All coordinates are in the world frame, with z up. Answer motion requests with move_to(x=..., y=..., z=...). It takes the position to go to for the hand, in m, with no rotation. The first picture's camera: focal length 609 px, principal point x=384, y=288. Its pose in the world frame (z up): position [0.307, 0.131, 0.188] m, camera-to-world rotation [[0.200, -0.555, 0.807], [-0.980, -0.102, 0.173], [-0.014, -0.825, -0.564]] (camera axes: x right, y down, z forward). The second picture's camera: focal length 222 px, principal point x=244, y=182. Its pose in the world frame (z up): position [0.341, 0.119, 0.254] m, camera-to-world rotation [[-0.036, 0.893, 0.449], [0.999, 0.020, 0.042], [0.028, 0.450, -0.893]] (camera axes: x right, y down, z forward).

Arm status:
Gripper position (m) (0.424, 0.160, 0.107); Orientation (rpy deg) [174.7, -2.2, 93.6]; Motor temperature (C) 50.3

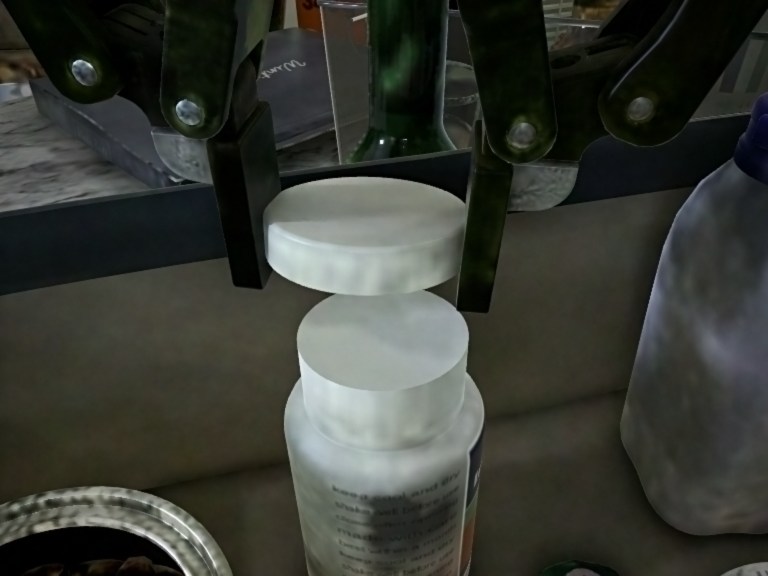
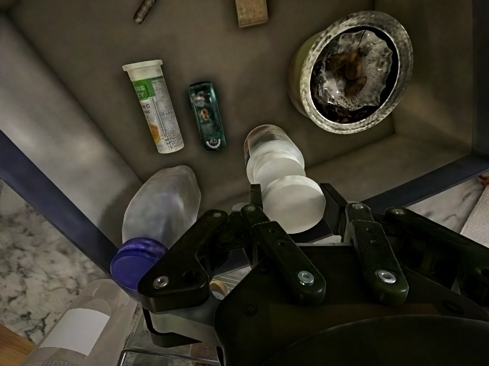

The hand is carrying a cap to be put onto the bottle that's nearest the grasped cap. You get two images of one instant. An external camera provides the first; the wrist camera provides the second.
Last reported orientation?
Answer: [174.7, -2.2, 93.6]
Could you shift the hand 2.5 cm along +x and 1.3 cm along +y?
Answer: move_to(x=0.449, y=0.173, z=0.107)
